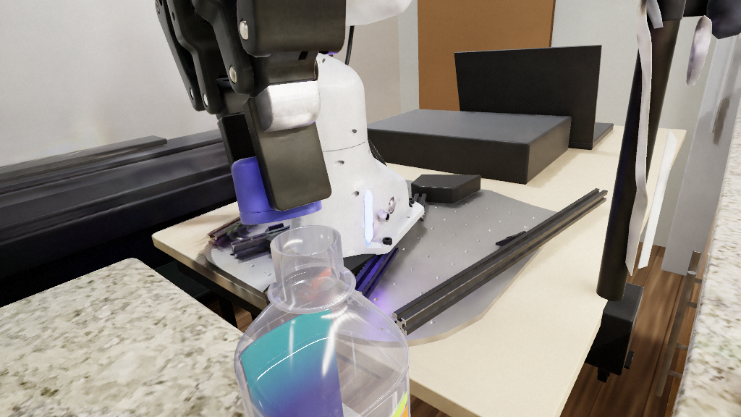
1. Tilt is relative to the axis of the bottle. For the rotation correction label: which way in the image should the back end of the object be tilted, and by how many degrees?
Right, 2°
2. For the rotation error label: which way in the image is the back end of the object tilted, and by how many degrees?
Left, 2°
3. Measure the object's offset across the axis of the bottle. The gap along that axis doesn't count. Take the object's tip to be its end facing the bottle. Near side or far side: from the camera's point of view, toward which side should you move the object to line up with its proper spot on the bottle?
Near side
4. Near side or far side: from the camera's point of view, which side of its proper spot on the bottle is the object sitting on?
Far side
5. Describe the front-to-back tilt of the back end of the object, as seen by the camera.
Leaning away from the camera
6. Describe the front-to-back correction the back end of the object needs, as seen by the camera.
Leaning toward the camera
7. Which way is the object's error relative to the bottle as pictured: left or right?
Left
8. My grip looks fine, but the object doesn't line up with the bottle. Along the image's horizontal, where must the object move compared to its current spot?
To the right of it.
